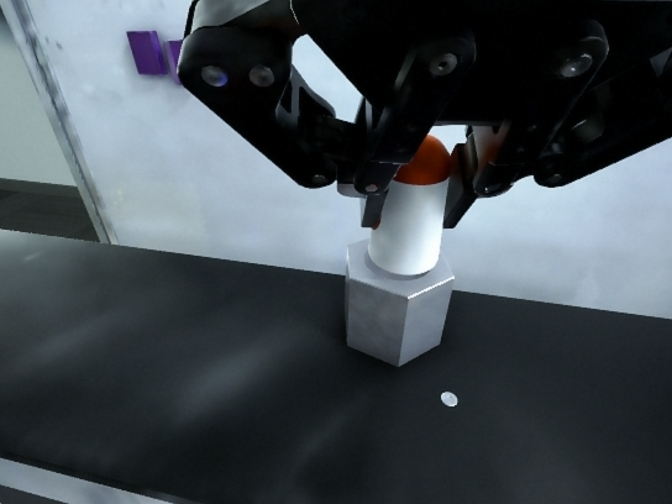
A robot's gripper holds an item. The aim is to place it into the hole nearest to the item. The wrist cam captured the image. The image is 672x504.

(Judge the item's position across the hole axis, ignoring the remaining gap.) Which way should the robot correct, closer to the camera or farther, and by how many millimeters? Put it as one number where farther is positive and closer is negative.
+6 mm
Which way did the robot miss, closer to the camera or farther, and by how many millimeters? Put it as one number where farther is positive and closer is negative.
-6 mm
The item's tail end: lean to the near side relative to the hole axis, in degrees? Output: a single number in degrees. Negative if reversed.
4
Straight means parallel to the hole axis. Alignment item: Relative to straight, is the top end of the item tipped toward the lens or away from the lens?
The top end is tipped 4° toward the lens.
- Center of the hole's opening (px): (397, 259)
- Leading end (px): (402, 253)
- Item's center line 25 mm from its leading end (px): (408, 209)
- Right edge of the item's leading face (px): (437, 257)
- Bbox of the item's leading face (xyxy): [368, 233, 437, 276]
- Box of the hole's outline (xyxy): [363, 241, 431, 280]
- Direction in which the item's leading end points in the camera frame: [-0.01, 0.81, 0.59]
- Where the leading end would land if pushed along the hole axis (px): (400, 267)
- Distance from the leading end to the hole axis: 6 mm
